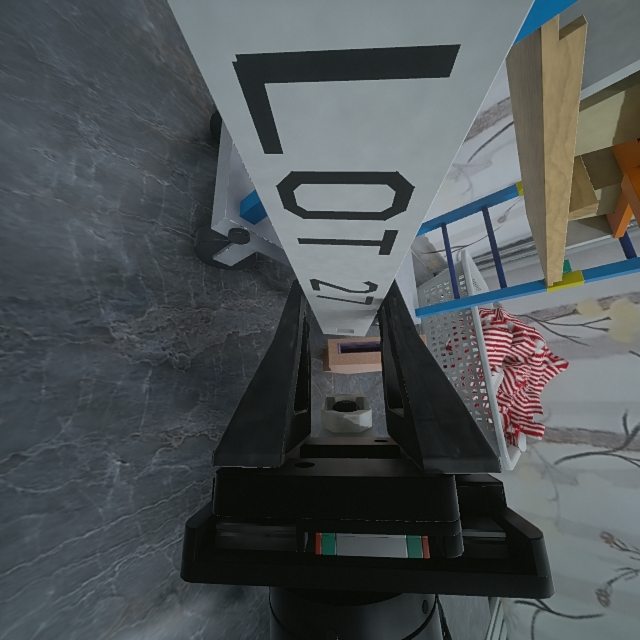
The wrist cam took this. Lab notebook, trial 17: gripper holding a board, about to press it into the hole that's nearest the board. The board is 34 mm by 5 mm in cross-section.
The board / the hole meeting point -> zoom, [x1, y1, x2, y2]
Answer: [270, 270, 390, 390]
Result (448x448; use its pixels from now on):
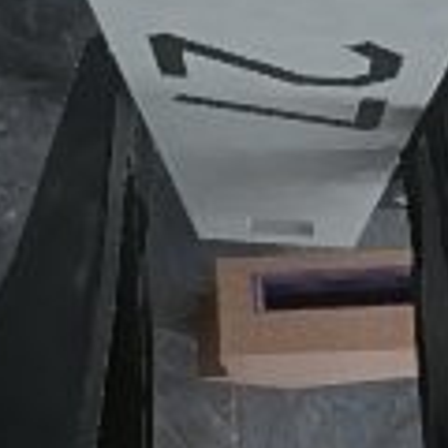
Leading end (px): (277, 232)
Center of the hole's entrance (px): (342, 288)
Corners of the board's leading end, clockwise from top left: (200, 216), (355, 225), (354, 248), (199, 238)
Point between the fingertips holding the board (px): (271, 59)
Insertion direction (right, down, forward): [0.11, 0.29, 0.95]
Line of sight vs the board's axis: 10°
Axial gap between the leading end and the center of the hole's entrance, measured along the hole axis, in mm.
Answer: Unclear when looking along the axis: roughly 2 to 25 mm. A side view would settle it.
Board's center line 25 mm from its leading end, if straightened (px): (274, 200)
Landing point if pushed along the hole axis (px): (278, 243)
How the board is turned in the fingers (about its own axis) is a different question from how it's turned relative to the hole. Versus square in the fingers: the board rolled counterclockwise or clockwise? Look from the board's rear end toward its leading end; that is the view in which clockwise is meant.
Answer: Clockwise
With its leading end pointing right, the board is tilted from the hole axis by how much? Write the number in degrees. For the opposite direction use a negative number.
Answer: -1
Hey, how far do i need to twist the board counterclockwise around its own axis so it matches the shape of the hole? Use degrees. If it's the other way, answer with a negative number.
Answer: +7
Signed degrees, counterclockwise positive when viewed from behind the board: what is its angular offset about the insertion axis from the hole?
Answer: -7
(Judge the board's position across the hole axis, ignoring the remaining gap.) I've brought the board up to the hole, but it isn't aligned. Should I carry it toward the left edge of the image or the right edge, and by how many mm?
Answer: The right edge, 14.2 mm
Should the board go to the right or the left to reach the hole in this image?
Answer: The right
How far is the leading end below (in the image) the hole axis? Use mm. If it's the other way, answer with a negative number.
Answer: -10.8
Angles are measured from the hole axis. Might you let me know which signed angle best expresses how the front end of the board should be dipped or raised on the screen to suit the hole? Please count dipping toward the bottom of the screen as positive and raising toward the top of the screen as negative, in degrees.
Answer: +5°
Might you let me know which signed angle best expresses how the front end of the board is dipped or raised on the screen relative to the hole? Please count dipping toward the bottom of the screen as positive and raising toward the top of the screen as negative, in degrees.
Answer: -5°
